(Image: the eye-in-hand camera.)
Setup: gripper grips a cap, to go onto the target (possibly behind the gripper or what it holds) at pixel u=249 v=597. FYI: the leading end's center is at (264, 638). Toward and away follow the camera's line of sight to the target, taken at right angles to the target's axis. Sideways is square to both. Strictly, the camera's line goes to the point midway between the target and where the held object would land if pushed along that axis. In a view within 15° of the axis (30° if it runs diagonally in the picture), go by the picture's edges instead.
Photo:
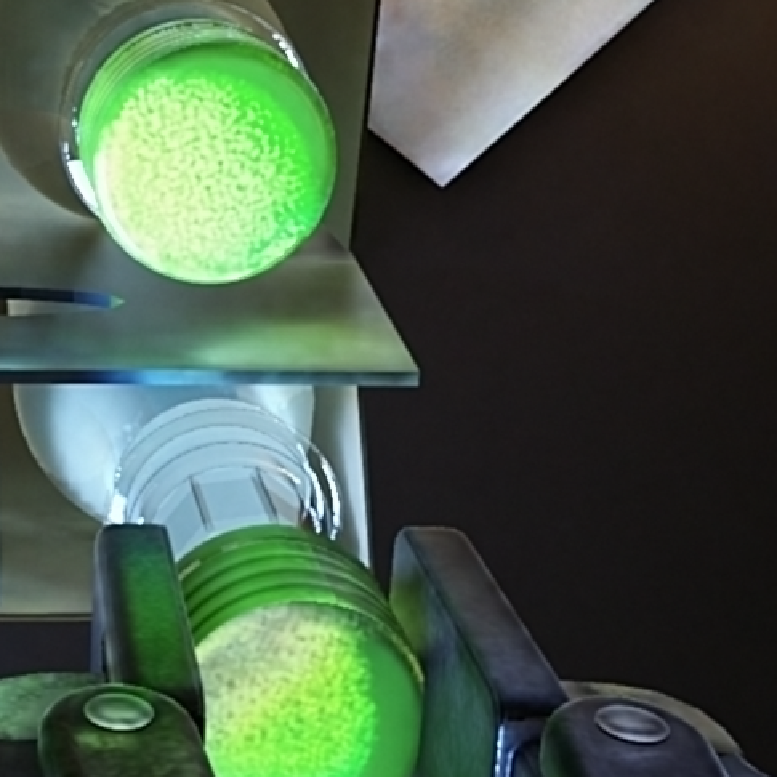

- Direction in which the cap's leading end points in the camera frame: [-0.01, -0.27, 0.96]
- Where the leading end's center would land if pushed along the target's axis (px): (244, 581)
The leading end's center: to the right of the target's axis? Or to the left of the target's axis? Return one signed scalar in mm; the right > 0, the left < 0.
0
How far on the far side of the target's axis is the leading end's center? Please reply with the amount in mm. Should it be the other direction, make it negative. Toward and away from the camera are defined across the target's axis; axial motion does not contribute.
-2
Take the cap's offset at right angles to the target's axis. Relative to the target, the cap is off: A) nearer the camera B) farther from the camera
A
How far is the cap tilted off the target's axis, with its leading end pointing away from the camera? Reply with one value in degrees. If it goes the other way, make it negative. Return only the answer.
0
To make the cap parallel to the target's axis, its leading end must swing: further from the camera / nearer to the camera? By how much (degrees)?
0°
